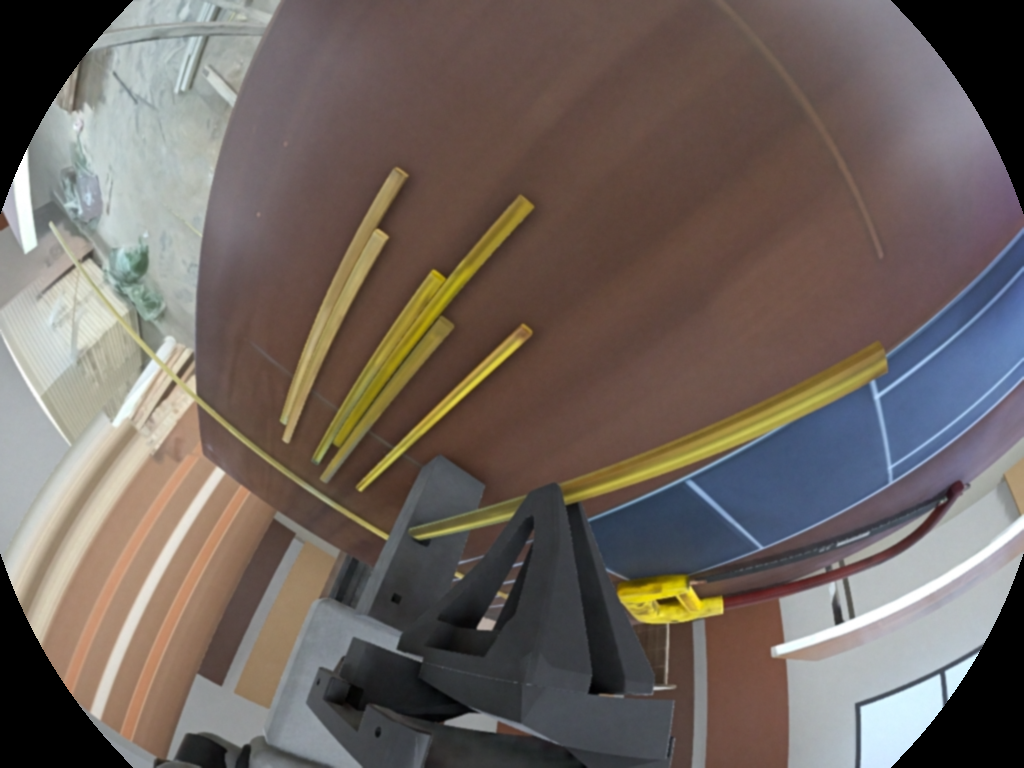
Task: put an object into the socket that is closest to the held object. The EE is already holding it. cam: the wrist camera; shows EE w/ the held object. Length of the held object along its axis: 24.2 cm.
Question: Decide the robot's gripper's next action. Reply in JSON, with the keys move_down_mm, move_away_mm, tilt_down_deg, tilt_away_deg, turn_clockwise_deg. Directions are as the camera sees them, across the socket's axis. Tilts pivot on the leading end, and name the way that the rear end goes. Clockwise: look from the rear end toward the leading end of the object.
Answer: {"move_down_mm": 4.3, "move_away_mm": 3.5, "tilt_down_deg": -6, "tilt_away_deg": 2, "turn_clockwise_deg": 0}
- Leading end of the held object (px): [415, 534]
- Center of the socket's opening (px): [421, 538]
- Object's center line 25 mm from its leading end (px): [434, 529]
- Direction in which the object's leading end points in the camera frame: [-0.65, 0.42, 0.63]
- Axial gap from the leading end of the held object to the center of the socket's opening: 2 mm
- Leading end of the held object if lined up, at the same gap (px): [422, 538]
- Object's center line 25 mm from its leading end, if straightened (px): [433, 525]
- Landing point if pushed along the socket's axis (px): [414, 534]
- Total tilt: 6.1°
